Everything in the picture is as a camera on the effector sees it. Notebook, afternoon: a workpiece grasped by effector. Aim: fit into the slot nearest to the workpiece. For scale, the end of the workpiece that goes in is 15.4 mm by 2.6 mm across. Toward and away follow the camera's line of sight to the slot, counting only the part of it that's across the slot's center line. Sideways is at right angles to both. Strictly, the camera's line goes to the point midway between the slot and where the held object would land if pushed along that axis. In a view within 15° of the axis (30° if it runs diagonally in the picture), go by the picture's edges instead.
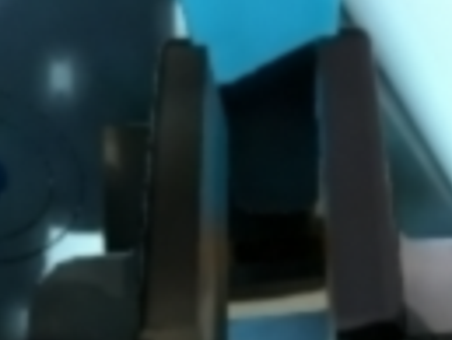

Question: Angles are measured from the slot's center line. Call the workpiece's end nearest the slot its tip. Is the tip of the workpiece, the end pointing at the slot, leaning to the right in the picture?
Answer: Yes
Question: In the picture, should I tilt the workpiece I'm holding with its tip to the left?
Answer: Yes
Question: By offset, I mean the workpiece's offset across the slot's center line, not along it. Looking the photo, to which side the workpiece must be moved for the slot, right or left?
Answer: Right
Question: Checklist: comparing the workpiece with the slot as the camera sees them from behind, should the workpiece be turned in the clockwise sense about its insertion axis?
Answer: No
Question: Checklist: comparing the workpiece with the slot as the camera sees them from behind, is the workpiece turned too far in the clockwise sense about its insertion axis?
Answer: Yes
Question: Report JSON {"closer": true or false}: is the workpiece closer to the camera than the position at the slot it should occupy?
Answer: {"closer": false}
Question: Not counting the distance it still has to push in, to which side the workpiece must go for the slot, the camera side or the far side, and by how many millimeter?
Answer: To the camera side, 6.8 mm.
